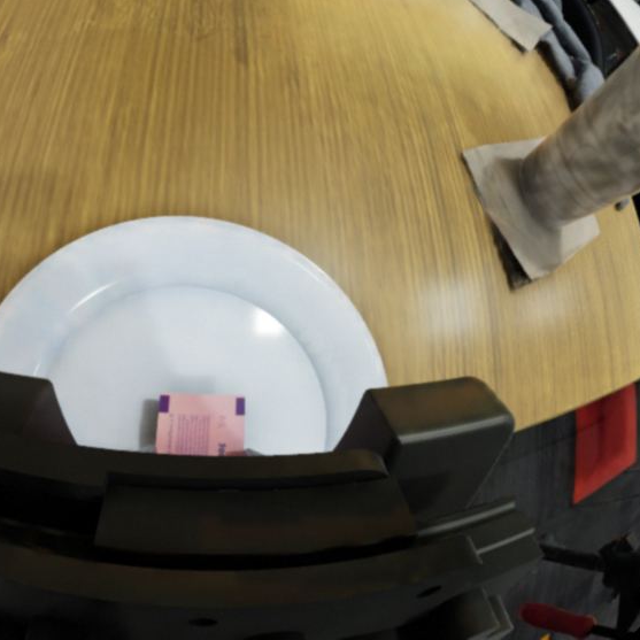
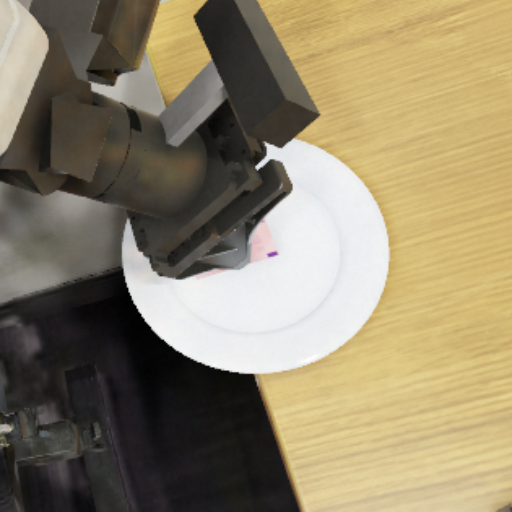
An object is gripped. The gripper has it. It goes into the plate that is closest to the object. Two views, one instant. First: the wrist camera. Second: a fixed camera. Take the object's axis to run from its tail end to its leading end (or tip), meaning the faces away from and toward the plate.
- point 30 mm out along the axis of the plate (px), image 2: (248, 228)
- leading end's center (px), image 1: (199, 468)
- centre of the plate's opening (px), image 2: (249, 244)
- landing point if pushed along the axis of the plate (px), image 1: (196, 465)
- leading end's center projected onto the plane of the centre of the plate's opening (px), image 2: (230, 252)
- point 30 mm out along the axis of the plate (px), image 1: (204, 441)
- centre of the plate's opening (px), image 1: (191, 431)
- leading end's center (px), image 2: (230, 249)
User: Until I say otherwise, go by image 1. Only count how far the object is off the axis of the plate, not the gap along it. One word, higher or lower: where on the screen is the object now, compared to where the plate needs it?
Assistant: lower
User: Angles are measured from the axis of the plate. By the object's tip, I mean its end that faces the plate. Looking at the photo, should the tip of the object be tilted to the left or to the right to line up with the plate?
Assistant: To the left.
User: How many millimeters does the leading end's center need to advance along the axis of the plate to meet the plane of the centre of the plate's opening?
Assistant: Can't tell exactly from this far: roughly 4 to 23 mm. A closer look would settle it.
